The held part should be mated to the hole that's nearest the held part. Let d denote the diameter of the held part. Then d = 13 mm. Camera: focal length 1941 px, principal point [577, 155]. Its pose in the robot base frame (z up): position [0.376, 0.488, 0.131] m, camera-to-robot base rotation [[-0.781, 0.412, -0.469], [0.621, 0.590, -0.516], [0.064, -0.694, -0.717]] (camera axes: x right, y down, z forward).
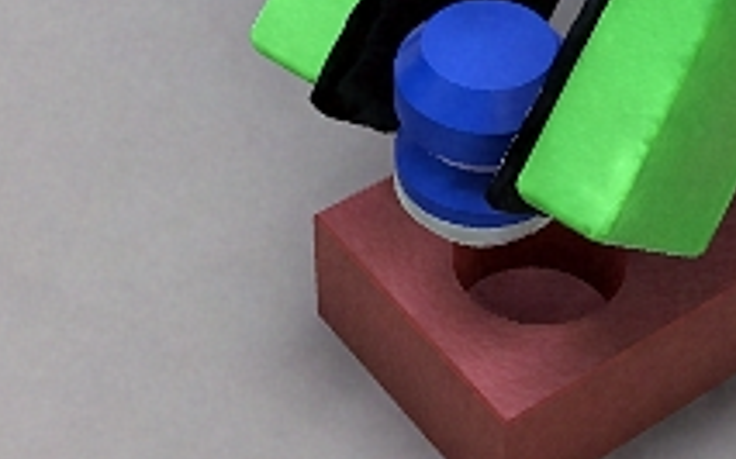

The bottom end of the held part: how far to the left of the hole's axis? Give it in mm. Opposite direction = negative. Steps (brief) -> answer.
Lower end at [481, 199], hole at [539, 256]
Gap along the axis ≈ 10.7 mm
Pushed straight in, it lands at [477, 291]
Its miss has a component of 60.5 px to the left
Scale that way ≈ 12.51 px/mm
Offset = 60.5 / 12.51 = 4.8 mm
Final answer: 4.8

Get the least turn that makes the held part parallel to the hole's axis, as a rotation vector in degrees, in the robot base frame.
[0, 0, 0]

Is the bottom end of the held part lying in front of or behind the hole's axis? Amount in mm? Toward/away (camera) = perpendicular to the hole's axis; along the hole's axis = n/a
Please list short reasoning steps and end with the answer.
Lower end at [481, 199], hole at [539, 256]
Gap along the axis ≈ 10.7 mm
Pushed straight in, it lands at [477, 291]
Its miss has a component of 38.3 px toward the viewer
Scale that way ≈ 9.5 px/mm
Offset = 38.3 / 9.5 = 4.0 mm
Final answer: 4.0 mm in front

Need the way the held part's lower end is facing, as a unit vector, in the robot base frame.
[0.01, 0.00, -1.00]

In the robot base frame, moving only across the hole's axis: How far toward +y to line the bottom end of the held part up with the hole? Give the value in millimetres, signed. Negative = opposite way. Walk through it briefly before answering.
Move to the right ≈ 4.8 mm, along [-0.77, 0.64, 0.00]
Move away from the viewer ≈ 4.0 mm, along [-0.64, -0.77, 0.00]
y: 4.8 × 0.64 + 4.0 × -0.77 = 0.0 mm
Final answer: 0.0

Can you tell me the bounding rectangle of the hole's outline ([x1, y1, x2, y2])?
[451, 192, 627, 325]

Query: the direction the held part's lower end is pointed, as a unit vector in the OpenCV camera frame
[-0.07, 0.70, 0.71]

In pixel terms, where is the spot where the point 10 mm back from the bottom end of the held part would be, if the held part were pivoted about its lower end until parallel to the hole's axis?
[485, 105]
